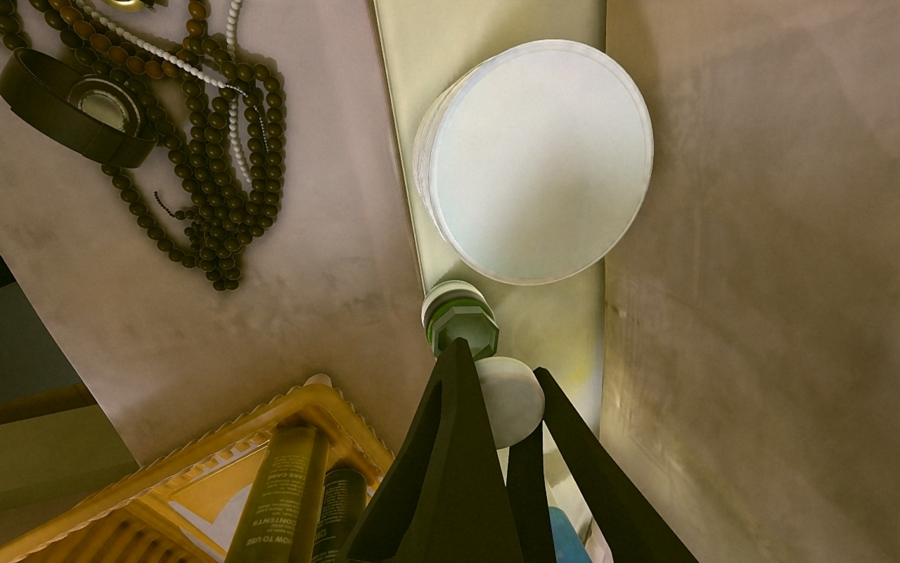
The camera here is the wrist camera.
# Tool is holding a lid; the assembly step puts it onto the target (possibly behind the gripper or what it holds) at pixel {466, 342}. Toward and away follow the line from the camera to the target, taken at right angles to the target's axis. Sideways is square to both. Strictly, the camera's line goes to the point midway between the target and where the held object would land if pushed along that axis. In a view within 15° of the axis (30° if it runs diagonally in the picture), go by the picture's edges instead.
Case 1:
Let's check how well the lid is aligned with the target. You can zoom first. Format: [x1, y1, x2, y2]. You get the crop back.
[390, 250, 620, 480]
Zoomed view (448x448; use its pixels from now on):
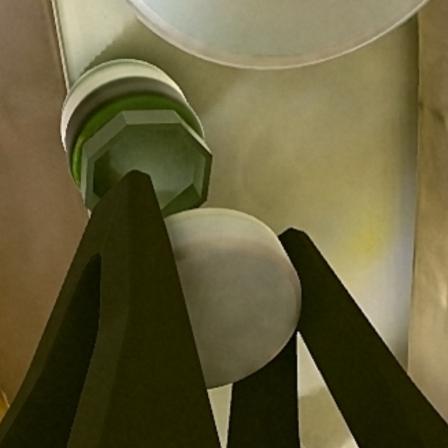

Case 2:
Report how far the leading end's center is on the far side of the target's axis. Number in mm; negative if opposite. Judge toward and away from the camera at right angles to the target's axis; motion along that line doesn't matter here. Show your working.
Leading end at (196, 284), target at (148, 180)
Gap along the axis ≈ 23.5 mm
Pushed straight on, it lands at (163, 209)
Its miss has a component of 31.9 px farther from the camera
Scale that way ≈ 4.12 px/mm
Offset = 31.9 / 4.12 = 7.7 mm
Final answer: +7.7

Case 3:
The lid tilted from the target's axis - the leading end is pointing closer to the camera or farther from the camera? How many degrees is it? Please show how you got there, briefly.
Leading end at (196, 284)
10 mm back along its center line: (211, 326)
If it were straight, that would be at (213, 324)
The difference has a component of 1.6 px farther from the camera
At about 4.63 px/mm, that's 1.6 / 4.63 = 0.3 mm
Its rear end leans asin(0.3 / 10) = 2° that way, so its leading end points closer to the camera
Final answer: closer, 2°
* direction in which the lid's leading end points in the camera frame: [-0.16, -0.41, 0.90]
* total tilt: 3°
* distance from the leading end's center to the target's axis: 7.8 mm
